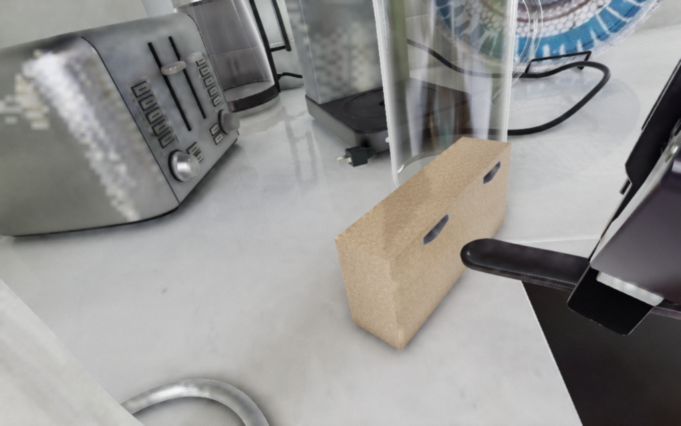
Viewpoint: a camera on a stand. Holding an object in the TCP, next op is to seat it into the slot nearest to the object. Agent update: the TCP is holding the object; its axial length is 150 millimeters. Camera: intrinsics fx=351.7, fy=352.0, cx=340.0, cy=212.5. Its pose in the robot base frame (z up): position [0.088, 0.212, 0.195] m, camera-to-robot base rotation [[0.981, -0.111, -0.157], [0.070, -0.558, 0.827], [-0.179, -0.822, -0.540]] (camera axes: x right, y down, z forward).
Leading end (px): (463,249)
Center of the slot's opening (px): (436,230)
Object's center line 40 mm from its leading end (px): (546,269)
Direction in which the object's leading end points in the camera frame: [-0.71, -0.16, 0.68]
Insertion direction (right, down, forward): [-0.73, -0.26, 0.63]
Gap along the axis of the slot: 21.3 mm
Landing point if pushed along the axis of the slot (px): (427,237)

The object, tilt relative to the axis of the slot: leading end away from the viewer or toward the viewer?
Away

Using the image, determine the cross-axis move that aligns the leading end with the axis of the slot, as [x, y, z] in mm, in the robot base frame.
[6.0, 7.6, -2.1]

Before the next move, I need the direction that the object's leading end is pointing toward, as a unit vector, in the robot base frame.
[-0.79, 0.60, -0.11]

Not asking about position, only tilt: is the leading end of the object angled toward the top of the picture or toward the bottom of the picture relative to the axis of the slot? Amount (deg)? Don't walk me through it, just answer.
Down, 5.1°

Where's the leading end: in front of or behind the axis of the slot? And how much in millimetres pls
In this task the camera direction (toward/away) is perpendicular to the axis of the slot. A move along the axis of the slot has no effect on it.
In front, 8.6 mm

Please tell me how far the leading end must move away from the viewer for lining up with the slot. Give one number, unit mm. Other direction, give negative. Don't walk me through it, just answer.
+8.6
